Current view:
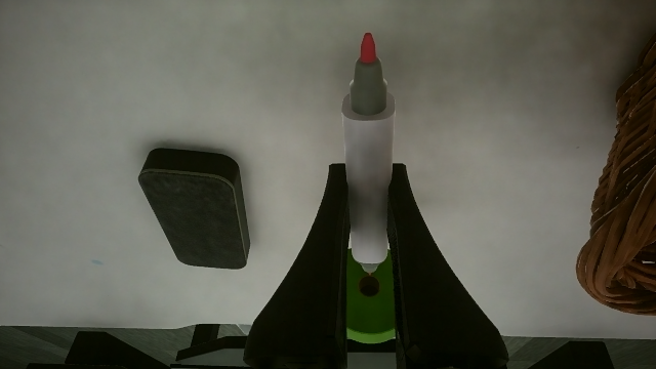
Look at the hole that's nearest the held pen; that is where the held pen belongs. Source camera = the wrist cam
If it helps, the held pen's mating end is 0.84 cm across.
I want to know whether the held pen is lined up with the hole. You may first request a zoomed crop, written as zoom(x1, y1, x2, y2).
zoom(320, 230, 430, 340)
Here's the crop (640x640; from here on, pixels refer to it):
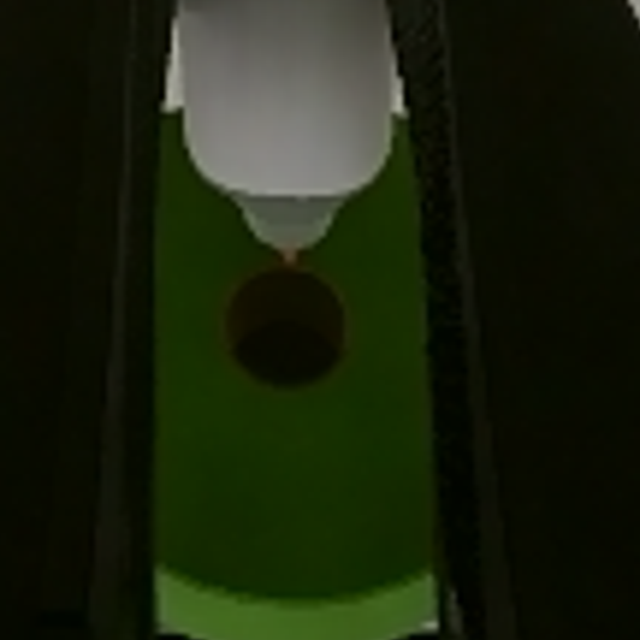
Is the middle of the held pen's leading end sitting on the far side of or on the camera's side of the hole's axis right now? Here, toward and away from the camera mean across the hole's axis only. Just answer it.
camera's side
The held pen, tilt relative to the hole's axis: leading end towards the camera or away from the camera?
towards
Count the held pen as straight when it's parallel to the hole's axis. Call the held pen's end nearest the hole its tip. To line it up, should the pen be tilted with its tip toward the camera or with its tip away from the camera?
Tilt it 6° with its tip away from the camera.
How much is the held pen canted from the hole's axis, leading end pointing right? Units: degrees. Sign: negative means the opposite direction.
0
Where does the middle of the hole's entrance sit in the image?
(285, 325)
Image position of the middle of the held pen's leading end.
(289, 260)
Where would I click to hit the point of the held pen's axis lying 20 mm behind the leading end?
(288, 132)
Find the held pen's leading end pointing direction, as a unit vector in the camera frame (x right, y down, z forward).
[0.08, 0.69, 0.72]
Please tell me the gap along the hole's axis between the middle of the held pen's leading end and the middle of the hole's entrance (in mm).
19
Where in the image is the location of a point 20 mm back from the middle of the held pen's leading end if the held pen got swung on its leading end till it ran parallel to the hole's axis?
(289, 154)
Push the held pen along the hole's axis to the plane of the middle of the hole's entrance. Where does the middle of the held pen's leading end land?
(288, 345)
